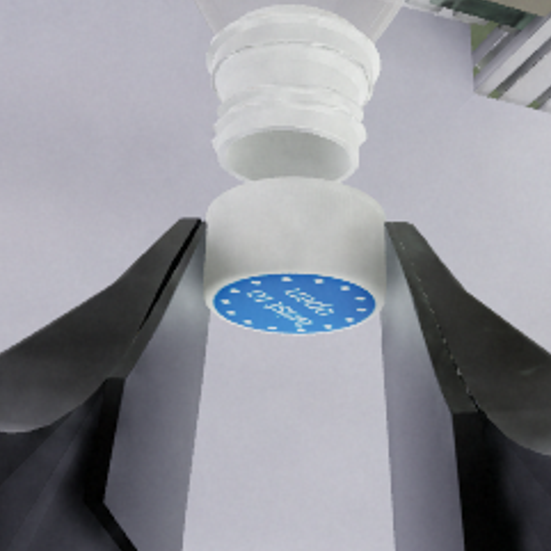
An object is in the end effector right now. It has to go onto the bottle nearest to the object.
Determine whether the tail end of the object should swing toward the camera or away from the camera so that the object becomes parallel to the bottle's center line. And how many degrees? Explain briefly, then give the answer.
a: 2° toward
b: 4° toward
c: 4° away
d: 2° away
If it were straight, the object would be seen about 67° from end-on
It's seen about 63° from end-on
Its tail end leans 67 - 63 = 4° toward the camera, so its leading end points away from the camera
Answer: c
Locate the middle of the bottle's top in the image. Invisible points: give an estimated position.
(287, 161)
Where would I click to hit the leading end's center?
(295, 221)
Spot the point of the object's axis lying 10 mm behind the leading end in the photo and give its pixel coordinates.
(294, 275)
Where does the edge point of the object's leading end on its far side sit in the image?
(293, 258)
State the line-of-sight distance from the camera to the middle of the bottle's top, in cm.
15.6 cm
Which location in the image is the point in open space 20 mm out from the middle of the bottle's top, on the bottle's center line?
(281, 269)
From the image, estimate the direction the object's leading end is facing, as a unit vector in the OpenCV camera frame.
[0.03, -0.81, 0.58]
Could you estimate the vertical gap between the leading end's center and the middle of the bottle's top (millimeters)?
11.1
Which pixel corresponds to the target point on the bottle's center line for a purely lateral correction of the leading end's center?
(284, 220)
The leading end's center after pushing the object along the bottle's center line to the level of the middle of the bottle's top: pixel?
(299, 162)
